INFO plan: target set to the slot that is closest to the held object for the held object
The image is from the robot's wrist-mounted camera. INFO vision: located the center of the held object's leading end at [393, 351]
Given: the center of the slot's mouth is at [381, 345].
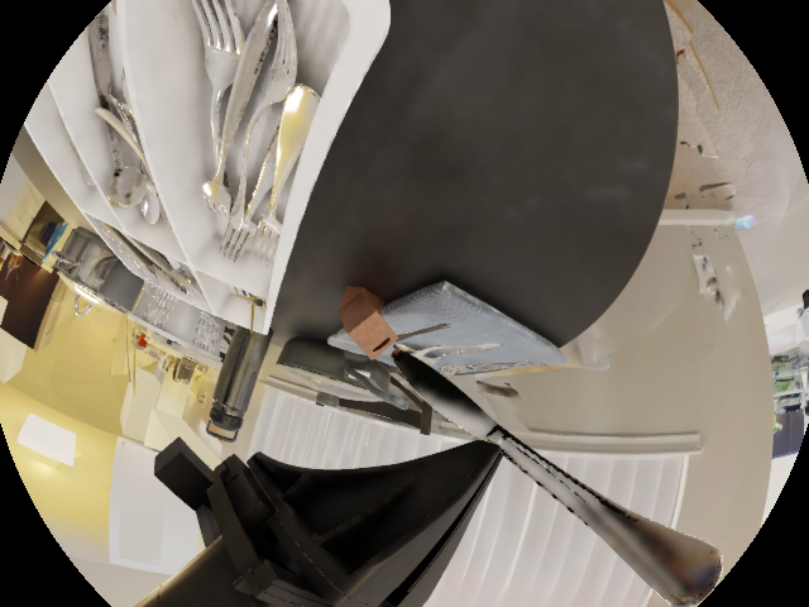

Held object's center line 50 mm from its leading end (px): [425, 379]
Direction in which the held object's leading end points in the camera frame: [-0.43, -0.20, 0.88]
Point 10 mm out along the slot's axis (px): [385, 350]
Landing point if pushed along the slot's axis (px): [382, 336]
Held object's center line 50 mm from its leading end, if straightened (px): [418, 386]

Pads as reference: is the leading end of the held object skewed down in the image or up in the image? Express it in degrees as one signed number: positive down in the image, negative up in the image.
-2

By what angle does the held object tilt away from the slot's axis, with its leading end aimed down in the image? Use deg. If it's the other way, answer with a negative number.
4

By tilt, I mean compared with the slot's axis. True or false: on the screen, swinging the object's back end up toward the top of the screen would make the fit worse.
True

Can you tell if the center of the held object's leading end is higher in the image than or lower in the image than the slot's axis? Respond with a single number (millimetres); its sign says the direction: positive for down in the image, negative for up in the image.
-8.3

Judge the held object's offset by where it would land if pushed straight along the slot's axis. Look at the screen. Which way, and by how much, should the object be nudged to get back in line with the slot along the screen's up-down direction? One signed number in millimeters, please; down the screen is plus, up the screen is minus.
+8.3 mm
